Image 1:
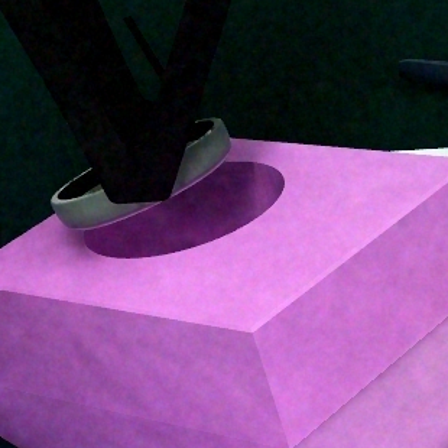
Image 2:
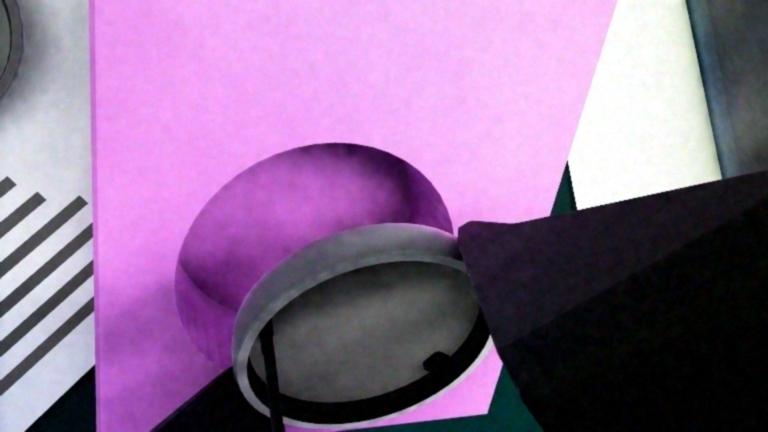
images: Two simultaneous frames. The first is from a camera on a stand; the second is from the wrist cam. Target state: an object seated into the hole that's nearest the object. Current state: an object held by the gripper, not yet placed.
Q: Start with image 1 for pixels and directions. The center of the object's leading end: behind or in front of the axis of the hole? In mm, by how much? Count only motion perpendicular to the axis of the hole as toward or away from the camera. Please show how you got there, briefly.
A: Image 1: leading end at [151, 190], hole at [184, 207]
Image 2: leading end at [362, 312], hole at [324, 277]
Let g be the gap along the axis, d the offset away from image 1's camera, and s the offset to the right in image 1
s ≈ -6.5 mm
In image 1 it looks 6.7 mm out along the axis: 0.93 g + 0.37 d = 6.7
In image 2 it looks 3.7 mm across the axis (right is positive): -0.92 d - 0.39 s = 3.7
Solving: g = 7.7 mm, d = -1.3 mm
=> In front, 1.3 mm
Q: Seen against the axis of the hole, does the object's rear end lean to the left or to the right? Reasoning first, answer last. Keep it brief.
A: Leading end at [151, 190]
30 mm back along its center line: [98, 85]
If it were straight, that would be at [115, 83]
The difference has a component of 17.3 px to the left
At about 4.03 px/mm, that's 17.3 / 4.03 = 4.3 mm
Its rear end leans asin(4.3 / 30) = 8° that way, so its leading end points to the right
=> Left
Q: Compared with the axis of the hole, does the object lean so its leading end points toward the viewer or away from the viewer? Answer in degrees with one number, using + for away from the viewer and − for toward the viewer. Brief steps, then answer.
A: If it were straight, the object would be seen about 69° from end-on
It's seen about 80° from end-on
Its rear end leans 80 - 69 = 11° away from the viewer, so its leading end points toward the viewer
=> -11
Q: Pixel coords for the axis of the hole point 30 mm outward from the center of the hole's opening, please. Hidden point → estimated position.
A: [149, 102]
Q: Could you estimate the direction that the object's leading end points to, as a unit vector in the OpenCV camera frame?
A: [0.40, 0.87, 0.27]
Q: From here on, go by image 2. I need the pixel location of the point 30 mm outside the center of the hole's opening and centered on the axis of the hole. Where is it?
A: [372, 382]
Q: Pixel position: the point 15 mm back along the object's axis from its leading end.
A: [384, 380]
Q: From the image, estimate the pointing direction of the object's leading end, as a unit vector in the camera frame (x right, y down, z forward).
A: [-0.26, -0.64, 0.72]
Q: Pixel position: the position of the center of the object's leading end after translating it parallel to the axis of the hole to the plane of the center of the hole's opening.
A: [351, 290]
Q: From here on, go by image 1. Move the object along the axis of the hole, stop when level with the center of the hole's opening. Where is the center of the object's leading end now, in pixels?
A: [160, 217]
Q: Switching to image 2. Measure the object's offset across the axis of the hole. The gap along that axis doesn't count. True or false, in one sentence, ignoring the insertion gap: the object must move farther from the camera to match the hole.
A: False, it must not move farther from the camera.
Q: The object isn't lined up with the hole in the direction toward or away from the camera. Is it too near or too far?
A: Too far
